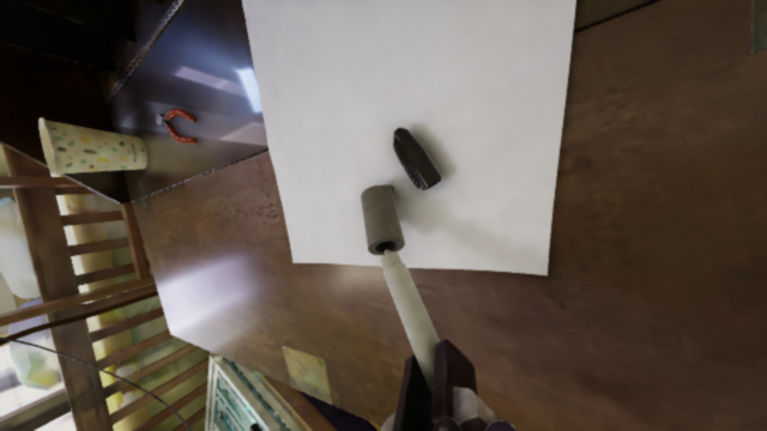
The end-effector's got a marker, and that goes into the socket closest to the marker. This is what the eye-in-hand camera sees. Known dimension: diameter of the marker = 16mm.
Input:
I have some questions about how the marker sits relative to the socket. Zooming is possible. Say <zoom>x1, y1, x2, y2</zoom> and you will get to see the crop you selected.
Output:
<zoom>320, 200, 440, 320</zoom>
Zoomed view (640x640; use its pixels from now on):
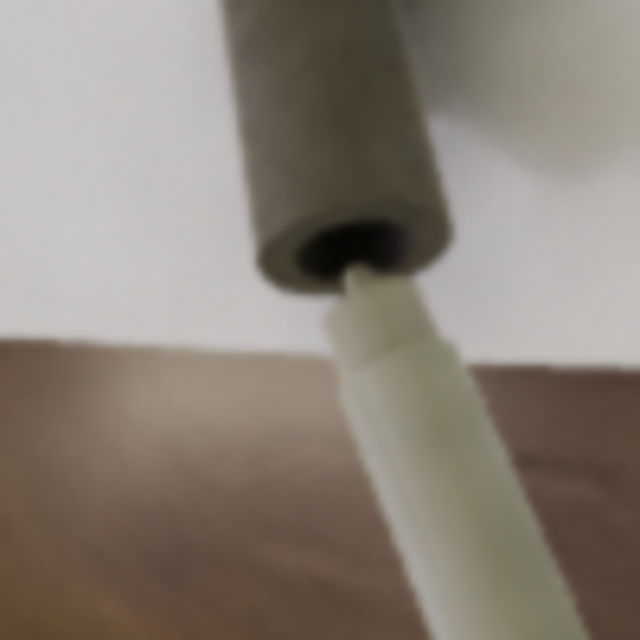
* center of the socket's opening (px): [356, 251]
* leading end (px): [354, 266]
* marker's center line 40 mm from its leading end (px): [475, 557]
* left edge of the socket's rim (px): [295, 263]
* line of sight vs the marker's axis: 63°
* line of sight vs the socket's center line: 63°
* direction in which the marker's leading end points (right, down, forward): [-0.34, -0.75, 0.57]
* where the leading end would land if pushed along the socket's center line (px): [350, 244]
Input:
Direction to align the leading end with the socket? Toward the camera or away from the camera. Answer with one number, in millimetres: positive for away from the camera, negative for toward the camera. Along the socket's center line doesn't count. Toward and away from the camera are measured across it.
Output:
2
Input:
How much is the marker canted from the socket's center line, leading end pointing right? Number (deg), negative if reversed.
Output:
-11
